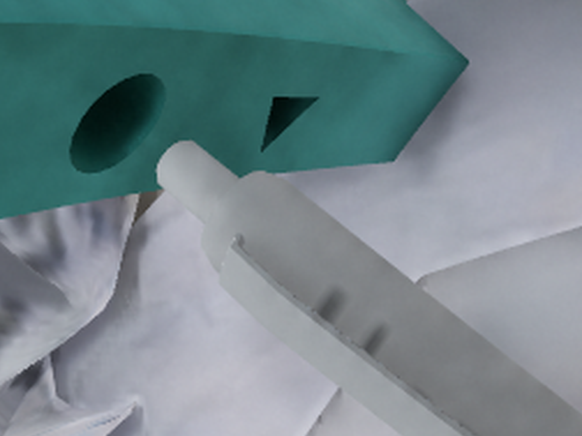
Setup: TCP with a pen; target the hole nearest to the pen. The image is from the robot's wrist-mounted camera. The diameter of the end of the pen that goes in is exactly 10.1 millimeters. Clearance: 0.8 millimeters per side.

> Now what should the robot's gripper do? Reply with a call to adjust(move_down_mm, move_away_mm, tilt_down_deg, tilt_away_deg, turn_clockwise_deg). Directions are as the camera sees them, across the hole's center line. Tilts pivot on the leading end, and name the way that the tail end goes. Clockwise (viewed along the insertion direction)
adjust(1.5, 0.7, 6, -1, 0)
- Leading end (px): (171, 159)
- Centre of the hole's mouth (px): (118, 124)
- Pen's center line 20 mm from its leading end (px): (318, 280)
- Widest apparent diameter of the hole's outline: 123 px
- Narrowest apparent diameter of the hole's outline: 62 px
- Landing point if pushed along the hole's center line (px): (126, 110)
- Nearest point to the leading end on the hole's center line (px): (163, 173)
